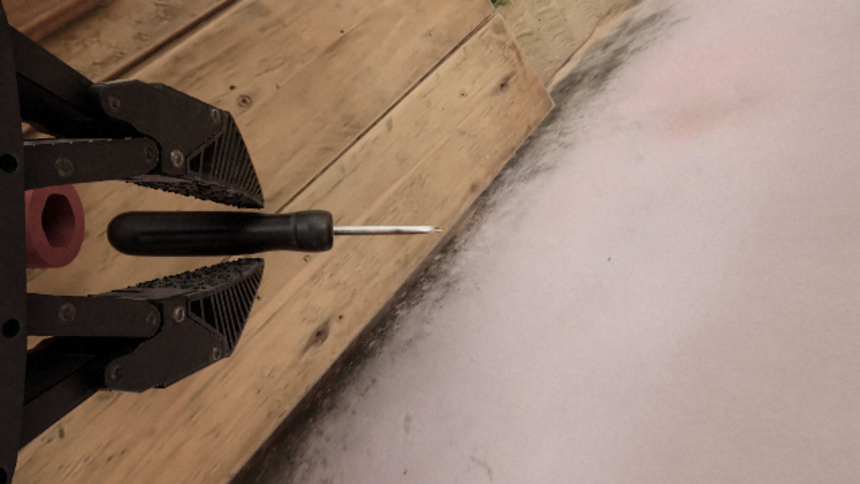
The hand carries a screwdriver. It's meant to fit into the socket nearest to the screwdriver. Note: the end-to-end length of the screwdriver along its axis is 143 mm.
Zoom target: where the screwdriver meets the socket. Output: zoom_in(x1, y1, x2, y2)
zoom_in(0, 30, 340, 370)
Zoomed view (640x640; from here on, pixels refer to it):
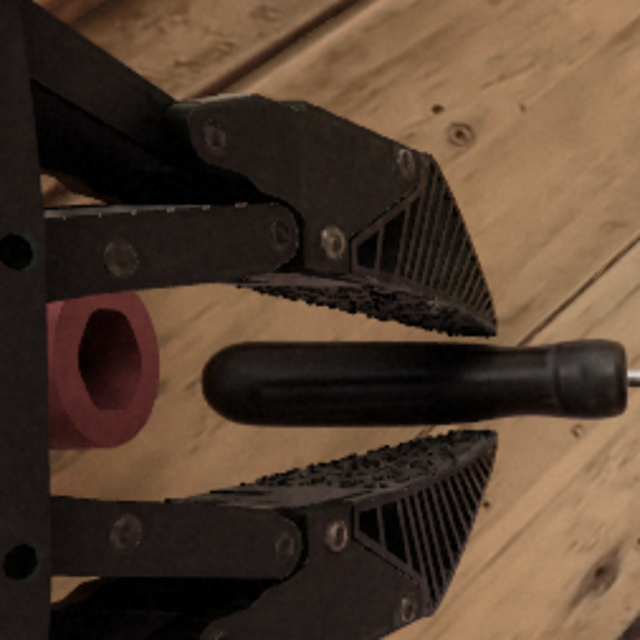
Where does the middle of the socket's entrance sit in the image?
(111, 360)
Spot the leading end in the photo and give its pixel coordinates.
(206, 383)
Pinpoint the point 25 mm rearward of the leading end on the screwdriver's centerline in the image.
(330, 382)
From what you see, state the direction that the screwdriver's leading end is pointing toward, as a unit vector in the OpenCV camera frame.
[-0.98, 0.01, -0.20]
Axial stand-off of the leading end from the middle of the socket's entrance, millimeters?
13.5 mm
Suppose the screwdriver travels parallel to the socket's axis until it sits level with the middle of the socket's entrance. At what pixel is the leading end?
(136, 384)
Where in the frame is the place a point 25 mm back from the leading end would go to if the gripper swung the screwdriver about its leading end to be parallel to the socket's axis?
(330, 381)
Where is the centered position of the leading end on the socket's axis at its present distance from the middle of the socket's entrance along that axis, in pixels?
(185, 359)
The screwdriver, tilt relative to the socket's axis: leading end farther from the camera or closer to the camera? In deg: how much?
1 degree closer
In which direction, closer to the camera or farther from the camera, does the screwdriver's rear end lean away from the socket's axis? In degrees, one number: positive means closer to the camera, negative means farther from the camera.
-1
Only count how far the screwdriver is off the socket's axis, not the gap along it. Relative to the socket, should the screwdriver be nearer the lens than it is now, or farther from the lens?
Nearer
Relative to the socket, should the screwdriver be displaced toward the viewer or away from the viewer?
Toward the viewer
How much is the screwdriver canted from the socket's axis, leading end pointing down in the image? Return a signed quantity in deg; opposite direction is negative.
-1
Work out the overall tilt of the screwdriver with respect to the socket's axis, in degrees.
1
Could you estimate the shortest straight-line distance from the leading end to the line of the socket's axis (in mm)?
9.6
